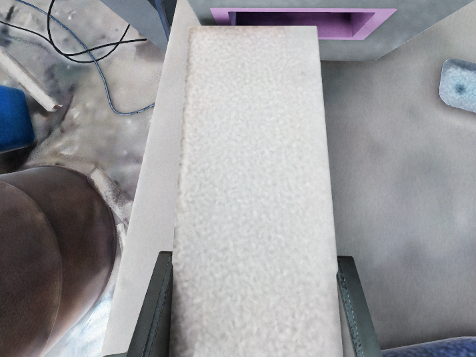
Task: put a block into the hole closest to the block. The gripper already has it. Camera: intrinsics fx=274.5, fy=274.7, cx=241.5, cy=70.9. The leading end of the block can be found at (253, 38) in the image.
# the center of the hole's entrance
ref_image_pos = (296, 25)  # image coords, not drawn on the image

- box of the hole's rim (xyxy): [227, 11, 376, 37]
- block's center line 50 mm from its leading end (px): (249, 149)
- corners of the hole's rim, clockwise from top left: (227, 11), (376, 12), (351, 37), (234, 36)
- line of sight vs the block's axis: 65.6°
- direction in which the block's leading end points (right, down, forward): [0.04, -0.95, 0.30]
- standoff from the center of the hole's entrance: 5.4 mm
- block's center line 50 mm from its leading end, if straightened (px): (249, 149)
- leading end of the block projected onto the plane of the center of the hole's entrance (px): (253, 27)

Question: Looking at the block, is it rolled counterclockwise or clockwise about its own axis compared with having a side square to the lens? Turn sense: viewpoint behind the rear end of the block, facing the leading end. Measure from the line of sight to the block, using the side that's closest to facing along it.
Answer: counterclockwise

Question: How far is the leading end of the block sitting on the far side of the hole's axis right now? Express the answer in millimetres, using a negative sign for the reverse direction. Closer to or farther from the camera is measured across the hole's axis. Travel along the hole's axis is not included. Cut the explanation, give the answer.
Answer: 1.3

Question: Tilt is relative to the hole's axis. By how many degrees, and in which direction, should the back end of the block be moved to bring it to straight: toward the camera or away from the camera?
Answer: 5.7°, away from the camera

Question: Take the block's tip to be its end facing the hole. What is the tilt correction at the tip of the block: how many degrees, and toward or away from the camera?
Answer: 5.7° toward the camera

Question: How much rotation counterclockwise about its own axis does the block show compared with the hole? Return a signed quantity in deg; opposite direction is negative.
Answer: 0.7

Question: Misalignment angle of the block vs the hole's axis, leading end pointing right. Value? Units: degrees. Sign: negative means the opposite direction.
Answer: -0.5
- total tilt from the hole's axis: 5.7°
